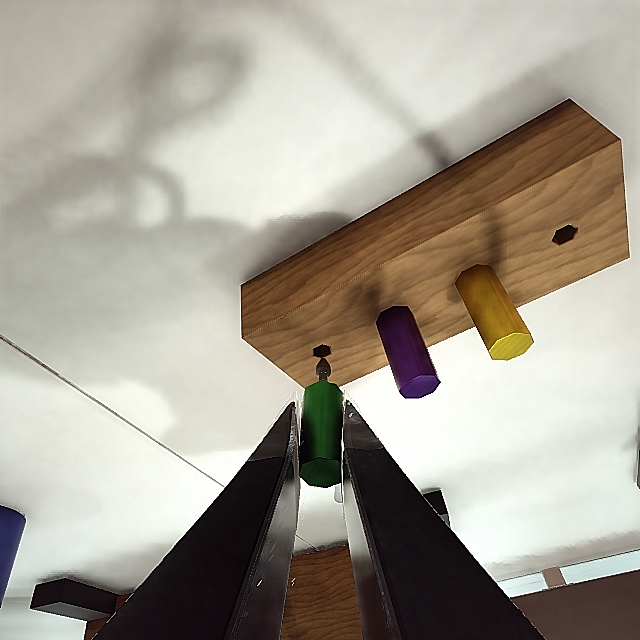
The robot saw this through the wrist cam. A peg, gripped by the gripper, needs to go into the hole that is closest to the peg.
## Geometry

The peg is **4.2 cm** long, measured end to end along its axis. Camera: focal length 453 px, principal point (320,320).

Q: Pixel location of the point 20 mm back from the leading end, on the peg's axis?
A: (323,405)
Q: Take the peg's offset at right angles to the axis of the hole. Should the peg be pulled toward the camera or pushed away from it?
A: pushed
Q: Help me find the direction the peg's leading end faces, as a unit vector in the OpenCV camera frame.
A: [0.01, -0.56, 0.83]
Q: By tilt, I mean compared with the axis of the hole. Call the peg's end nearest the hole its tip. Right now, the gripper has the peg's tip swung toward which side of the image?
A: Right
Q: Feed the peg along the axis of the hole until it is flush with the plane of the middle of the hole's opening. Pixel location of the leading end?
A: (320,344)
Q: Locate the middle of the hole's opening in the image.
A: (322,351)
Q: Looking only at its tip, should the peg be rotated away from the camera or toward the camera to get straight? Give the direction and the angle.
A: Toward the camera, 14°
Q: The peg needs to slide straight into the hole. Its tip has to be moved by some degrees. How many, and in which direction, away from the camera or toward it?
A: 14 degrees, toward the camera.
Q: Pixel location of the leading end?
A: (323,359)
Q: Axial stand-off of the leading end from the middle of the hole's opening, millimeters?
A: 6 mm
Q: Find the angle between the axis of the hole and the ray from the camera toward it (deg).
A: 52
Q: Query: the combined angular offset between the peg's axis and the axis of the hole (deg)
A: 15
